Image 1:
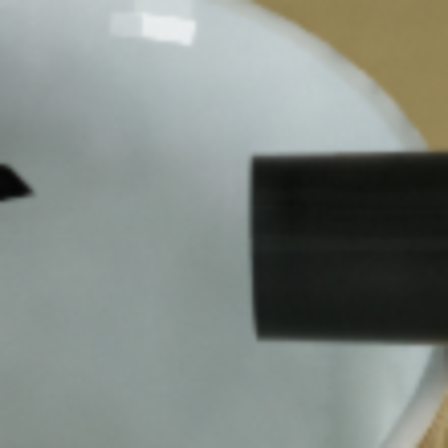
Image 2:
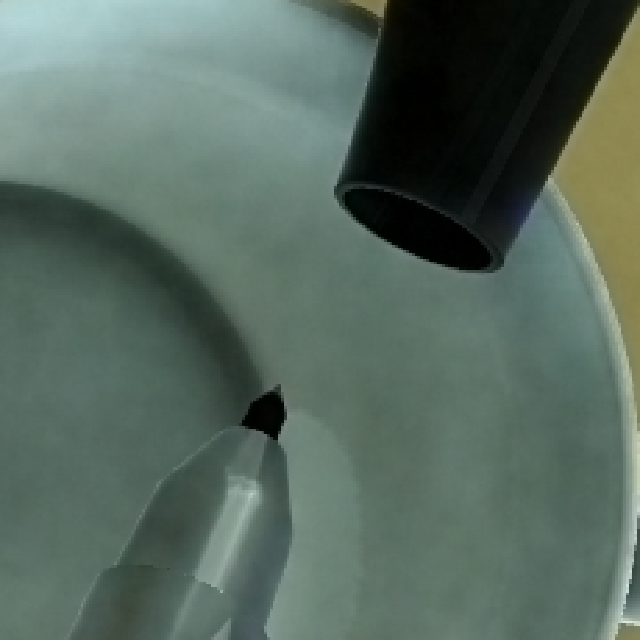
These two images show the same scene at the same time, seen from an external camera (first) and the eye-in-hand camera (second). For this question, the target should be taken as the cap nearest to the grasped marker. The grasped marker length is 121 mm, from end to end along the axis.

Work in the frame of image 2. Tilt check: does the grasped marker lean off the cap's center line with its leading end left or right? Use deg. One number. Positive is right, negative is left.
-3
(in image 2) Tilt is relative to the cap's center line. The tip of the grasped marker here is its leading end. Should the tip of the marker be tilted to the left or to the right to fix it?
The tip should be tilted to the right.
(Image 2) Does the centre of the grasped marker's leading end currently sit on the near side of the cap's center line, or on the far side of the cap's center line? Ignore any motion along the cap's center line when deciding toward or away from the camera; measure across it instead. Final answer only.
Near side
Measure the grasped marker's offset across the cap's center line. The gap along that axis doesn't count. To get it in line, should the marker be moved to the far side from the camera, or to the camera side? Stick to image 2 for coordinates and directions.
To the far side from the camera, 3.3 mm.
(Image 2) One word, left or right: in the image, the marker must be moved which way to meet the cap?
right
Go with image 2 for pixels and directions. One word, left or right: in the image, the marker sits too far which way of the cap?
left
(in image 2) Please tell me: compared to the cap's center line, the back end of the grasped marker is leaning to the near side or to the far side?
Near side
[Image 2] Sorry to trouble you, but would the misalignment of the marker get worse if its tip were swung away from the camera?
Yes
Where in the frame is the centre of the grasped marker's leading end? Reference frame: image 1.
(36, 194)
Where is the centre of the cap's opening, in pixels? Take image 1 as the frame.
(253, 248)
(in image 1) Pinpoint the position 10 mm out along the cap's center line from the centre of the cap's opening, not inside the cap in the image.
(135, 250)
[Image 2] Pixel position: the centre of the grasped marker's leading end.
(279, 383)
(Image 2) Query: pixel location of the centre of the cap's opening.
(417, 228)
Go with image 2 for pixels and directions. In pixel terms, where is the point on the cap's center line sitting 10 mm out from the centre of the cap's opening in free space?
(367, 329)
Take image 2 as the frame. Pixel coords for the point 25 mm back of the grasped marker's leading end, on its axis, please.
(175, 629)
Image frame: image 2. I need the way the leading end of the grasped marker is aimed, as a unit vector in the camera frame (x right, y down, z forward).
[0.35, -0.82, 0.46]
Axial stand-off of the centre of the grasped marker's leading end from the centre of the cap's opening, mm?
18.4 mm
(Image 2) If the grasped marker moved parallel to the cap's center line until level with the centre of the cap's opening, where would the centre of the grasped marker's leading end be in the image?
(374, 194)
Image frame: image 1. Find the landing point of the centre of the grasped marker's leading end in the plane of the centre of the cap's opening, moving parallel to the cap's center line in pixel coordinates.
(253, 190)
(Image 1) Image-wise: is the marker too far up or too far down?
Too far up
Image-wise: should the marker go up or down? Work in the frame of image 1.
Down
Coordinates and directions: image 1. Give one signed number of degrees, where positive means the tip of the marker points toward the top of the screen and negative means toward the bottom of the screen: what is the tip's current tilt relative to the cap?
-18
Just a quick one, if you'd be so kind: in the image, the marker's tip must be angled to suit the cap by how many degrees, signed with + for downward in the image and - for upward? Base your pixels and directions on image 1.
-18°
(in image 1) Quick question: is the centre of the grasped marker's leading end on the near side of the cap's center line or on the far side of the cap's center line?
Far side
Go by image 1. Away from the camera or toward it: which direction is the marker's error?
Away from the camera.
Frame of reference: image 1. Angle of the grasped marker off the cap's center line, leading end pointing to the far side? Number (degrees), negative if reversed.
+12
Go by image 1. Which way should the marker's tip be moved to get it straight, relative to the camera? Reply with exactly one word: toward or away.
toward
